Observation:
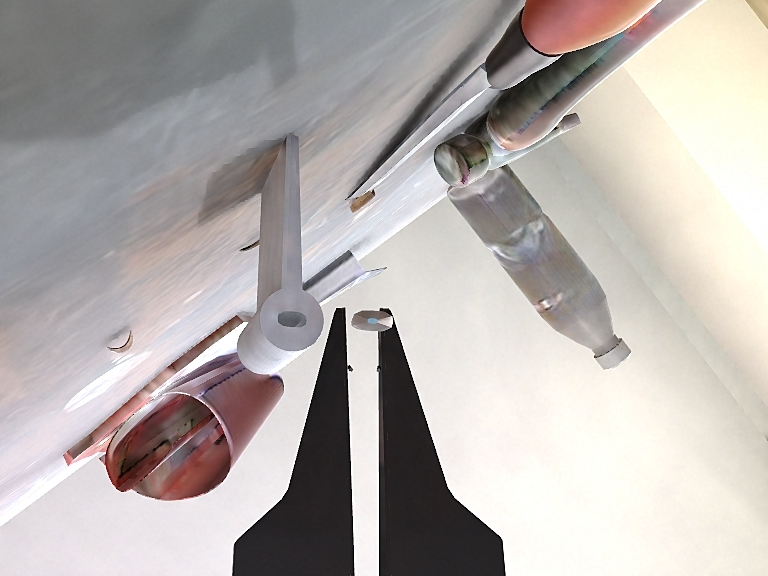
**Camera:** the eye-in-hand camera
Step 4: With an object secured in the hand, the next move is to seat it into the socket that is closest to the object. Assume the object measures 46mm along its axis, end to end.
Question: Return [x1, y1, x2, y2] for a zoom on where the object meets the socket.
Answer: [190, 130, 510, 450]
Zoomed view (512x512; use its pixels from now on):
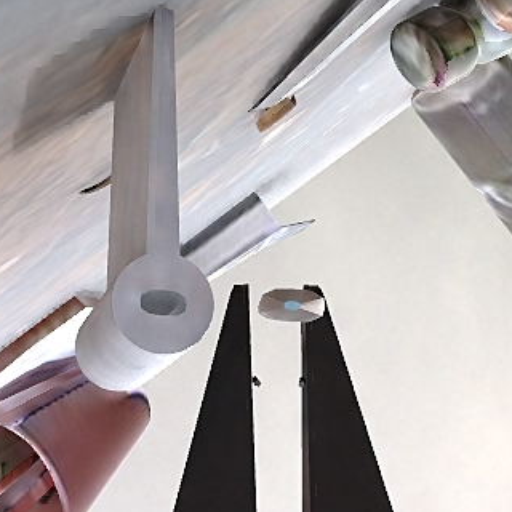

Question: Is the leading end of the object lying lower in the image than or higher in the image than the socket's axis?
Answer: Lower

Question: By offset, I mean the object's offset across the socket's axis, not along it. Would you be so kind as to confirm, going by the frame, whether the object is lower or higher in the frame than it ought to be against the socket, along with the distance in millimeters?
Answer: Lower, 4.7 mm

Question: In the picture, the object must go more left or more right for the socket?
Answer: More left

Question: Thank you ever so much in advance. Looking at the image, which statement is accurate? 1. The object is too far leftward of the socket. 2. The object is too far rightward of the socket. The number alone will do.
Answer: 2

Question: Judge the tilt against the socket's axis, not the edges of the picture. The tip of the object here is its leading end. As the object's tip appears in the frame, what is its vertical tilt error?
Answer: Tip tilted up

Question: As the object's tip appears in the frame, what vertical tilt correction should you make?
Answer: Tip tilted down

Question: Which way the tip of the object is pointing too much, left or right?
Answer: It points too much to the right.

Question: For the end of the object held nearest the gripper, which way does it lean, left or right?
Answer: left
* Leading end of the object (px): (280, 308)
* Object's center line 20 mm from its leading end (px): (283, 307)
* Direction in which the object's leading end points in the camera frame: [-0.04, 0.05, 1.00]
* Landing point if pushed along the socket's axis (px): (226, 344)
